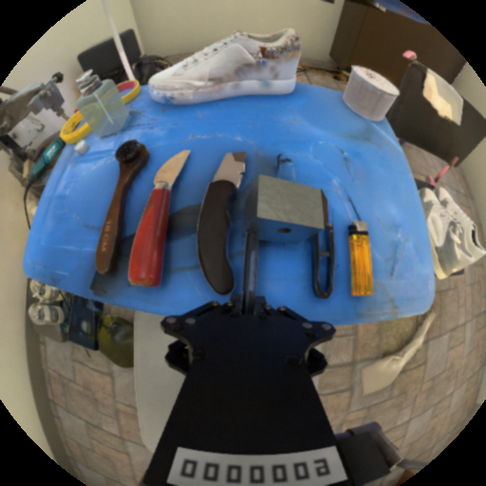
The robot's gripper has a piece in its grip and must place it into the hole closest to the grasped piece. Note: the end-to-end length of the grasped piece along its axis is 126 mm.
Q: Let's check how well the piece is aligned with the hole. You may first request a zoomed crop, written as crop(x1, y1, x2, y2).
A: crop(200, 170, 320, 290)
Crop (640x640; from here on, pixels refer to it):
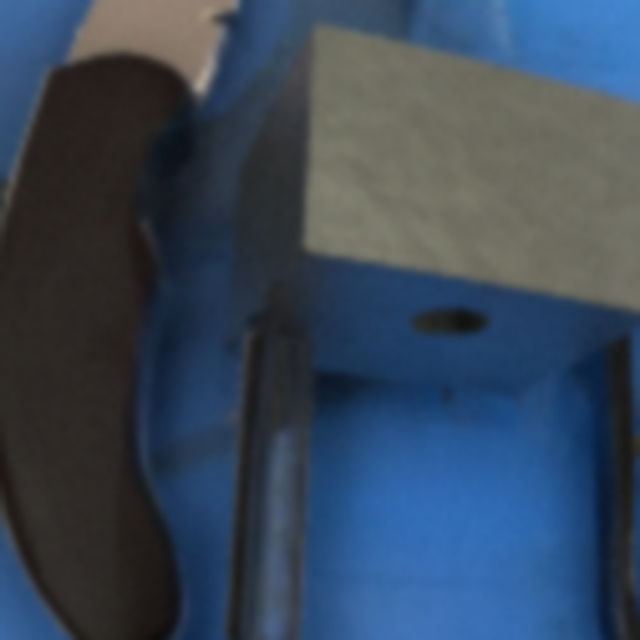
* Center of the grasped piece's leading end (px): (279, 333)
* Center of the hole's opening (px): (449, 322)
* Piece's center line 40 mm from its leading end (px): (262, 582)
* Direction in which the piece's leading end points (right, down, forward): [0.08, -0.96, 0.28]
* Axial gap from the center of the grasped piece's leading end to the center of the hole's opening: 1.3 mm
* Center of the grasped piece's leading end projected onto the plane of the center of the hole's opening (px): (280, 326)
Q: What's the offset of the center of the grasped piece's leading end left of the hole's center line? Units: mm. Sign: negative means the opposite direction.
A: 26.7
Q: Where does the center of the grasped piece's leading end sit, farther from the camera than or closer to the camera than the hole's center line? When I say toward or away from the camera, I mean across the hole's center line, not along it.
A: Farther
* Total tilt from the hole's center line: 0°
